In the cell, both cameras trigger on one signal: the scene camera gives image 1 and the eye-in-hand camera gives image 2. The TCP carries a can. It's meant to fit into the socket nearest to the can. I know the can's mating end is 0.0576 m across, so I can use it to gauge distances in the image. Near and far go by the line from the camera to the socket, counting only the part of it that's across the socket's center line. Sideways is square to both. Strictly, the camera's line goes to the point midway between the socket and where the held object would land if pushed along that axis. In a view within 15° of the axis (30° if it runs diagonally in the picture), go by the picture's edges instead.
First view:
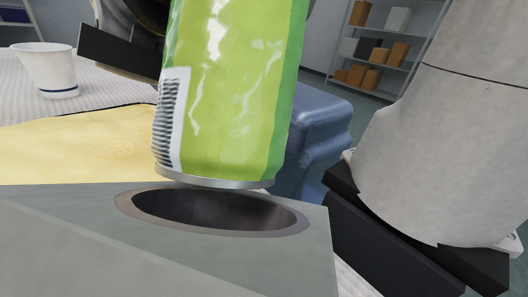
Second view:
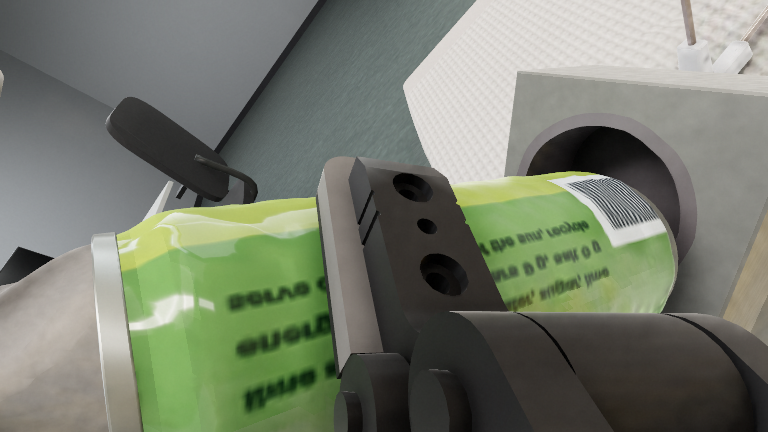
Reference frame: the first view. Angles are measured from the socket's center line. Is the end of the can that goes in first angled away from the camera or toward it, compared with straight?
away
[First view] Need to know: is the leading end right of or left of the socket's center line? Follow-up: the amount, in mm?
Left, 3 mm
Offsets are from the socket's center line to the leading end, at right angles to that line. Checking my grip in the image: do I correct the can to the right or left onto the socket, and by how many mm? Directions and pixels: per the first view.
Right, 3 mm
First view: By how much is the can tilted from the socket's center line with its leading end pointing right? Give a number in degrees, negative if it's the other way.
+1.8
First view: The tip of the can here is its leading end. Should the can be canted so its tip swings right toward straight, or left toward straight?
Left
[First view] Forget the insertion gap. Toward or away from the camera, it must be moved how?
Toward the camera
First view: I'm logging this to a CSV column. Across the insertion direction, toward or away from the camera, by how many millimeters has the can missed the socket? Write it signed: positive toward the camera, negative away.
-15
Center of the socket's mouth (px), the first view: (221, 203)
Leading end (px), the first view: (218, 174)
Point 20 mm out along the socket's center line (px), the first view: (230, 152)
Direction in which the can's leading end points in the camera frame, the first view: [-0.16, 0.99, 0.03]
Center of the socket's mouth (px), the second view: (589, 206)
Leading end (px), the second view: (593, 251)
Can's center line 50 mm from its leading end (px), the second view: (494, 280)
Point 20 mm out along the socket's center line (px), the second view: (556, 218)
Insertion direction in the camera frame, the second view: [0.82, -0.23, 0.52]
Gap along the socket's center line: 10 mm
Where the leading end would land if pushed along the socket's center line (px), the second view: (608, 244)
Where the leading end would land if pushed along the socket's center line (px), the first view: (214, 195)
